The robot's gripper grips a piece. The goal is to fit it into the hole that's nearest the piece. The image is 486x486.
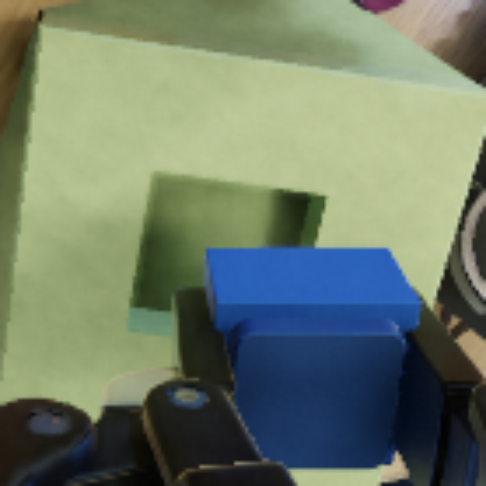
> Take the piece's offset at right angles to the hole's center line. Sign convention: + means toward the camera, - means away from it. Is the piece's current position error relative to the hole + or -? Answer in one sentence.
The error is -.

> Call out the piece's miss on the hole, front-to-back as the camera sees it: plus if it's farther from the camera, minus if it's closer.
+4.5 mm

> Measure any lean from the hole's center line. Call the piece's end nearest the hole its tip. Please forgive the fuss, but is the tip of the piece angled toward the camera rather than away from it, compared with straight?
Yes

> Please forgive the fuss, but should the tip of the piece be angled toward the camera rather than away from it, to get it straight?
No

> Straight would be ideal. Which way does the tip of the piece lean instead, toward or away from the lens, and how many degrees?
Toward the lens, 4.7°

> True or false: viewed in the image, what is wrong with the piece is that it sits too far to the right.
True

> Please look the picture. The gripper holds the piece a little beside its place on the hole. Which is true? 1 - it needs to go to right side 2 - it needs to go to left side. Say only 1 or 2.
2

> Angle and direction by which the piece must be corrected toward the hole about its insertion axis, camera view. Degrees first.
8.2° clockwise
